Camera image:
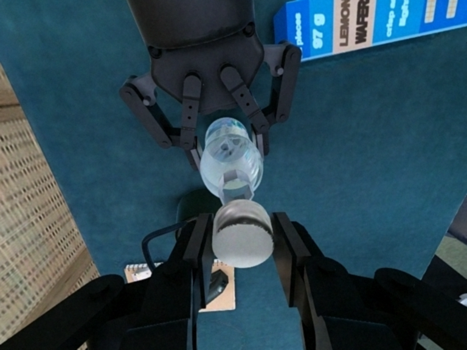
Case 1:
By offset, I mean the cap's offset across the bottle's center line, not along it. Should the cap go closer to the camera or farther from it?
Farther
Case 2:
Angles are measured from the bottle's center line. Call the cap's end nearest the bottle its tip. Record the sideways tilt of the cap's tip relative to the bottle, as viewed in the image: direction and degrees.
Right, 4°
